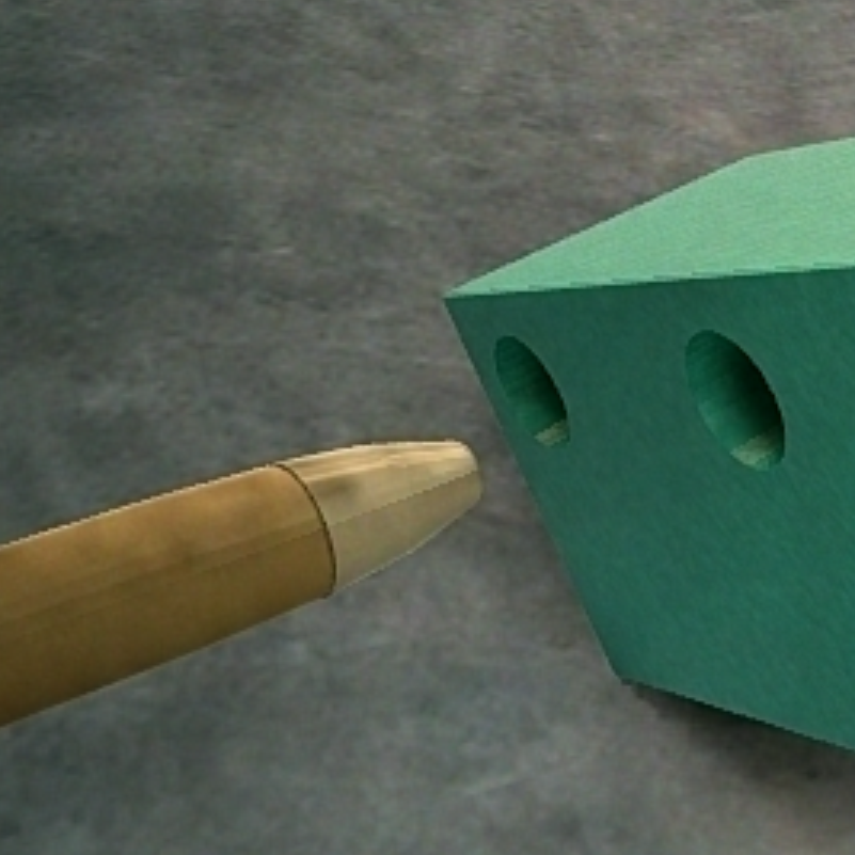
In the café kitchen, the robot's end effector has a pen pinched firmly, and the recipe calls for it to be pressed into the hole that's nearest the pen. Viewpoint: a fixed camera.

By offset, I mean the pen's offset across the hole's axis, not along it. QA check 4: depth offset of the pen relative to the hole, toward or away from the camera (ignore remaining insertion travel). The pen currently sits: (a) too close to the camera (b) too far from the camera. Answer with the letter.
a
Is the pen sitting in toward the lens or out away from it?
in
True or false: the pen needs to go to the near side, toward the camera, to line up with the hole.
False
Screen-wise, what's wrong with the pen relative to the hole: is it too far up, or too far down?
It's too far up on the screen.
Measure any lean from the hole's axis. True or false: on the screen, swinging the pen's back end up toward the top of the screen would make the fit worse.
True
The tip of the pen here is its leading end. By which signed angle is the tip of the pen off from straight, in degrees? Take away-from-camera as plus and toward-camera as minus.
+9.5°
